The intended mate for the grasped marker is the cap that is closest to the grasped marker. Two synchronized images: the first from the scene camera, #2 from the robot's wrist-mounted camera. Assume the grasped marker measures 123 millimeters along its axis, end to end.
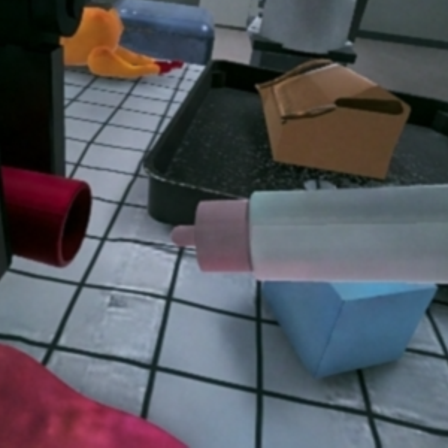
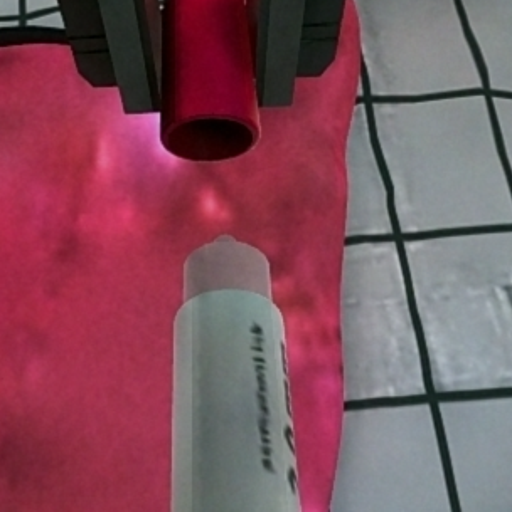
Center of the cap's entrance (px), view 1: (76, 224)
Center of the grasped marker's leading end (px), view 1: (170, 236)
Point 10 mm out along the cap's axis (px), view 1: (128, 236)
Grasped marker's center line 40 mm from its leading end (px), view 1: (411, 233)
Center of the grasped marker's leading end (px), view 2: (225, 237)
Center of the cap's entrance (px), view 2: (210, 139)
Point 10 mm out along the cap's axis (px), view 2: (212, 195)
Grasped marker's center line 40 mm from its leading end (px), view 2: (235, 493)
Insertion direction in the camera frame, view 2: [-0.02, -0.85, 0.52]
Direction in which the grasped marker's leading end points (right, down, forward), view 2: [0.02, -0.65, 0.76]
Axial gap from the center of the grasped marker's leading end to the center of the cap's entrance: 17.7 mm
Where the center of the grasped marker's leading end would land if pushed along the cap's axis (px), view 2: (219, 136)
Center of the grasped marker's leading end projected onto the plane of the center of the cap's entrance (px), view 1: (80, 215)
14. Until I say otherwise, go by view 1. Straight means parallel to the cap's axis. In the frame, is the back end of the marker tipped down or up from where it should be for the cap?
up
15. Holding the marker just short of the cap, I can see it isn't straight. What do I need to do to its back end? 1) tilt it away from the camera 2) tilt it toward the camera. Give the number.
1
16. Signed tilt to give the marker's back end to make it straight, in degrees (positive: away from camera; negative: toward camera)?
+13°
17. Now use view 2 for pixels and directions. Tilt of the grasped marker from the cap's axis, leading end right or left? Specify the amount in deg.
Right, 1°
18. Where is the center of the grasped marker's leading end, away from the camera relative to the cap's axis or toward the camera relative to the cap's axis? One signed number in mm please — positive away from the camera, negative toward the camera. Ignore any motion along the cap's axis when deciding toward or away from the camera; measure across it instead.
-0.9
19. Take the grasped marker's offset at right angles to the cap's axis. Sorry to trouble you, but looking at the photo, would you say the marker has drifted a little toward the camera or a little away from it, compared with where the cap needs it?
toward
